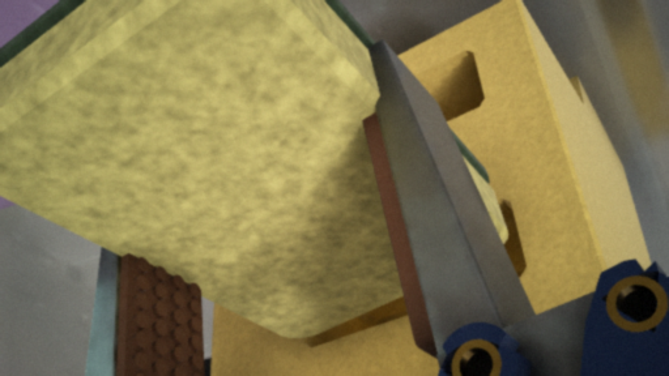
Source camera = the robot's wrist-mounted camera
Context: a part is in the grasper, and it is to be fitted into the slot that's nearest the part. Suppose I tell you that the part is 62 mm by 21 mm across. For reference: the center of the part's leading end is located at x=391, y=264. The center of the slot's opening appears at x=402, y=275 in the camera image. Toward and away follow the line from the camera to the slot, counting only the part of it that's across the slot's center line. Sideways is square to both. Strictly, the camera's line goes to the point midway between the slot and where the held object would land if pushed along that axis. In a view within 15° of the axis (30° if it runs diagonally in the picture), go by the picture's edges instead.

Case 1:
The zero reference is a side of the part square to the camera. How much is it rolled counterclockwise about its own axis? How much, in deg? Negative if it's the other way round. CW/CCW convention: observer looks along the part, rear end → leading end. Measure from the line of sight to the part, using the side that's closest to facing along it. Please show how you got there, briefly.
Across its leading end, its midline runs from x=299, y=308 to x=496, y=215
Square to the camera, that would run from x=322, y=358 to x=460, y=171
So it's rolled about 34° clockwise
=> -34
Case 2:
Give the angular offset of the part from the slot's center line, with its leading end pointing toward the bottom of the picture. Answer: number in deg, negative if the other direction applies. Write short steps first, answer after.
Leading end at x=391, y=264
50 mm back along its center line: x=263, y=168
If it were straight, that would be at x=261, y=166
The difference has a component of 0.8 px toward the bottom of the picture
At about 5.13 px/mm, that's 0.8 / 5.13 = 0.2 mm
Its rear end leans asin(0.2 / 50) = 0° that way
=> 0
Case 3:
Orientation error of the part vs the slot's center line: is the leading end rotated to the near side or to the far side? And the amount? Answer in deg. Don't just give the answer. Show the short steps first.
If it were straight, the part would be seen about 39° from end-on
It's seen about 38° from end-on
Its rear end leans 39 - 38 = 1° to the near side, so its leading end points to the far side
=> Far side, 1°
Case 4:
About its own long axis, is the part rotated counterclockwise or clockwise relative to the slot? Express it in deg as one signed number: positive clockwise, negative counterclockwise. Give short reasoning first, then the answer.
Across its leading end, its midline runs from x=299, y=308 to x=496, y=215
Matched to the slot, that would run from x=298, y=299 to x=499, y=224
So it's rolled about 5° counterclockwise
=> -5
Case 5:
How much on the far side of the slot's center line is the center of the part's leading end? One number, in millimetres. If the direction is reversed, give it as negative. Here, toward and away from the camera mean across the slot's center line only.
-2.1
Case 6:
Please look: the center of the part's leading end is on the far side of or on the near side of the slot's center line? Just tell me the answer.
Near side
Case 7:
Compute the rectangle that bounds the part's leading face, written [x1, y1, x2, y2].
[295, 181, 509, 343]
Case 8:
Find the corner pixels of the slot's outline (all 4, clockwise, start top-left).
x=301, y=276, x=508, y=194, x=528, y=274, x=304, y=350
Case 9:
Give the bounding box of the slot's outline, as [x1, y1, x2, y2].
[301, 194, 528, 350]
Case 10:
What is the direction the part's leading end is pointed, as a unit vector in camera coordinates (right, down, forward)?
[0.56, 0.45, 0.70]
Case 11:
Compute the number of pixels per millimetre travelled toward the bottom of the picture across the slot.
3.9
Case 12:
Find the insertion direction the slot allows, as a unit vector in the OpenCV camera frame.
[0.56, 0.46, 0.69]
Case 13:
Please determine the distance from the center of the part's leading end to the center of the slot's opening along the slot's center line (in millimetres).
8.7 mm
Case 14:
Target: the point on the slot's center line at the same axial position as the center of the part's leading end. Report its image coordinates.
x=385, y=262
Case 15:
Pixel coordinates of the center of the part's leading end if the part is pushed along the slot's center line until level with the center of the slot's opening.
x=409, y=277
